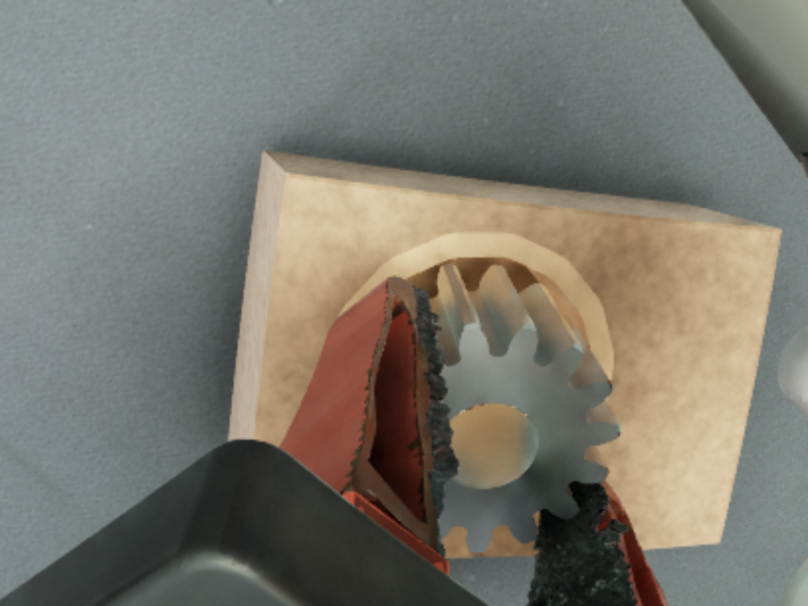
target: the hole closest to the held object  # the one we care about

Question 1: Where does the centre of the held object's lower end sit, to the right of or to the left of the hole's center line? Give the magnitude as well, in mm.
3.6 mm left
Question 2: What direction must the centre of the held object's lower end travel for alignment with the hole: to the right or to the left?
right
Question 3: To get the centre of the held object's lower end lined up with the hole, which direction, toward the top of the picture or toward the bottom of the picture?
down
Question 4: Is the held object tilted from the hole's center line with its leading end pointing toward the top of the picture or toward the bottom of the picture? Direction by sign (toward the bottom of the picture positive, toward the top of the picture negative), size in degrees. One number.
-9
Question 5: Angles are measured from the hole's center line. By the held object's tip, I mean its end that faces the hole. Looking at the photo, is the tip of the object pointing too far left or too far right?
It's pointing too far right.
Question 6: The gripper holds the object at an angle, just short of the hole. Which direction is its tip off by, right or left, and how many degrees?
Right, 9 degrees
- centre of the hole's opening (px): (473, 381)
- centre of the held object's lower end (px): (462, 372)
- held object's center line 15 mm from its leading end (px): (477, 414)
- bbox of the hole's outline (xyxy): [346, 256, 592, 497]
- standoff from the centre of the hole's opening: 5.4 mm
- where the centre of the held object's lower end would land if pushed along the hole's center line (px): (453, 363)
